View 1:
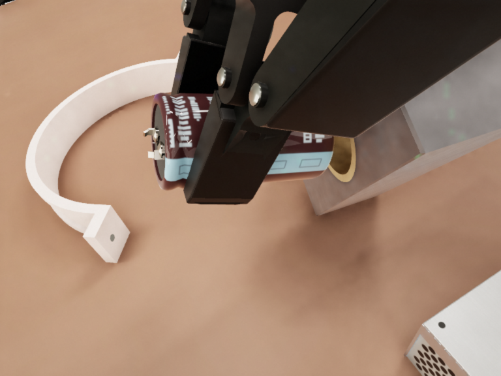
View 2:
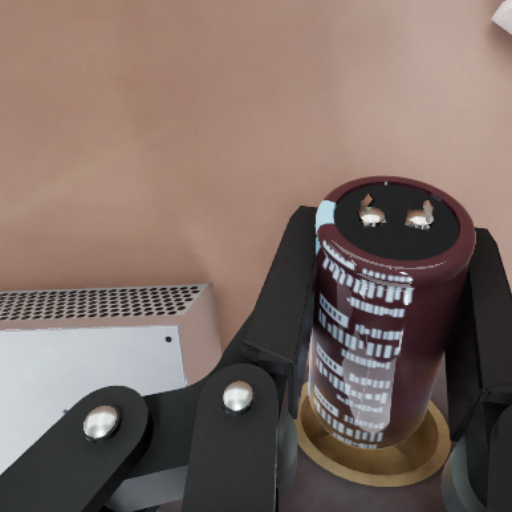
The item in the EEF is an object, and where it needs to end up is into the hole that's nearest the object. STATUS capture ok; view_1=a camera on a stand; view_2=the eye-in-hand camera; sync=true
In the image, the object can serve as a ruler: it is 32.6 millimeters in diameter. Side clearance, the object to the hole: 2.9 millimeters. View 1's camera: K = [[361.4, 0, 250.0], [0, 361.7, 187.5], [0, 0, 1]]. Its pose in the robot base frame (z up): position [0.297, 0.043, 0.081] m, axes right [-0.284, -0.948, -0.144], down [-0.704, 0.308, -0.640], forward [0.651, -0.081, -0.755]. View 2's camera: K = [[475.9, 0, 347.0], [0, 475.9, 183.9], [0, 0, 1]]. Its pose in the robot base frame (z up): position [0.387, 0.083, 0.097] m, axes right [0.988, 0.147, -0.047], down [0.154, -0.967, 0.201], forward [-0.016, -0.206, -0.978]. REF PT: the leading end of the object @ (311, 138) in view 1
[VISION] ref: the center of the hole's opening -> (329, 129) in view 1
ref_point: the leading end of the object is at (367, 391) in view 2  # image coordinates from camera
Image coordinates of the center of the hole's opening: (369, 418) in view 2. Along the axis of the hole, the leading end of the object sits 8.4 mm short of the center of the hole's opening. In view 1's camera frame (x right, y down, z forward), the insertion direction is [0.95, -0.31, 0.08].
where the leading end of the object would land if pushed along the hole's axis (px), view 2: (363, 418)
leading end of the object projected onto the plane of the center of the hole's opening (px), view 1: (331, 131)
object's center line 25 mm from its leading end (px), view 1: (254, 139)
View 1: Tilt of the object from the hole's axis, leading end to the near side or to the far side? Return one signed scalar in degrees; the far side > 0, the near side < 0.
18
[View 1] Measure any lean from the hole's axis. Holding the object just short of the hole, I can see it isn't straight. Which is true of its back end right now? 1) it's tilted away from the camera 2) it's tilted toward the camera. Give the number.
2
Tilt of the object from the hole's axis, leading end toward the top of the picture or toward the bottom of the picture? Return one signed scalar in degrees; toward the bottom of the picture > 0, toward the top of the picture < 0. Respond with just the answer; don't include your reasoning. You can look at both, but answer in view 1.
14
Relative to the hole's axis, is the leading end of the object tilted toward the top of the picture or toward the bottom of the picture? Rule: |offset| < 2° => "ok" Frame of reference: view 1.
down
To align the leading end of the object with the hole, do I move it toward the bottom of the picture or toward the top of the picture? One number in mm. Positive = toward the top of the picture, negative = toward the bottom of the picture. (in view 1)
1.2
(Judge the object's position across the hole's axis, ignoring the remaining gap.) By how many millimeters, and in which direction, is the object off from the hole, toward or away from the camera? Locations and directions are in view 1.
1.4 mm toward the camera
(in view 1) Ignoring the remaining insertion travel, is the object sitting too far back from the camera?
No.
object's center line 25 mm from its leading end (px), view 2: (377, 331)
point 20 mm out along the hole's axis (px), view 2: (381, 354)
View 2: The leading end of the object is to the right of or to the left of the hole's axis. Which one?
left
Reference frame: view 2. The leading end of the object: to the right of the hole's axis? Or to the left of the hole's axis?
left
